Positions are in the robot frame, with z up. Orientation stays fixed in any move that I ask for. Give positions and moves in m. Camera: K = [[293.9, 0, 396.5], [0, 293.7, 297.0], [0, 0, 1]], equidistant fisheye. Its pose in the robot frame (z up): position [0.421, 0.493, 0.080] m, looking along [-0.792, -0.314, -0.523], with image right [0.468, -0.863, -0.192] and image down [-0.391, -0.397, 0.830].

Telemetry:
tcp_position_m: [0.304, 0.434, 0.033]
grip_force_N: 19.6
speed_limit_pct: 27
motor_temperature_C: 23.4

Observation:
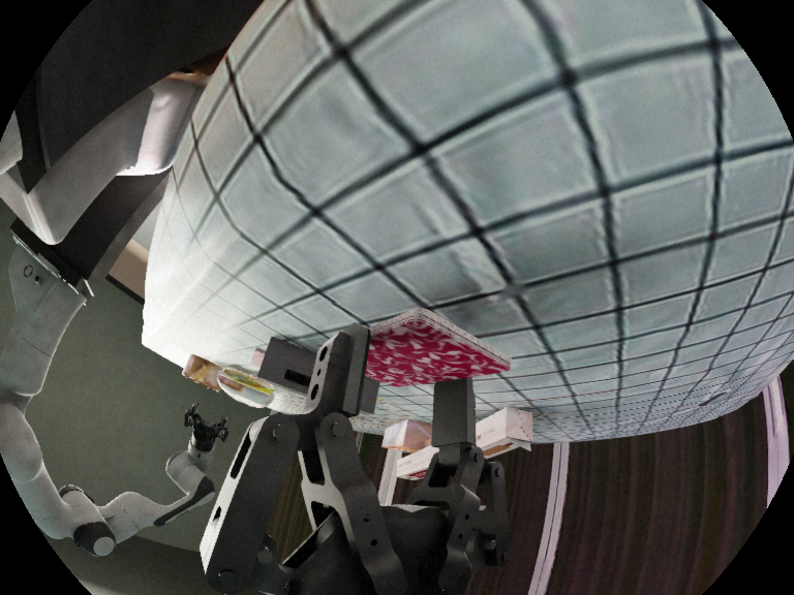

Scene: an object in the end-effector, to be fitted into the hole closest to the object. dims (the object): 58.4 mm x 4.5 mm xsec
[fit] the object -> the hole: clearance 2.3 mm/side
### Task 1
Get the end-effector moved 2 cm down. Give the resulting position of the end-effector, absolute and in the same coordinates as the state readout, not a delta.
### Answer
[0.304, 0.434, 0.013]
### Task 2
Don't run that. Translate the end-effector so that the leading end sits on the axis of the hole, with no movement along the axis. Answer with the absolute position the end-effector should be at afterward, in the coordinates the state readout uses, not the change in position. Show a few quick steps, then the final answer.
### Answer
Now at [0.304, 0.434, 0.033]
Move by [0.000, 0.004, 0.000]
x: 0.304 + 0.000 = 0.304
y: 0.434 + 0.004 = 0.438
z: 0.033 + 0.000 = 0.033
Final answer: [0.304, 0.438, 0.033]
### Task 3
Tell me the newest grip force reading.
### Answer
19.6 N
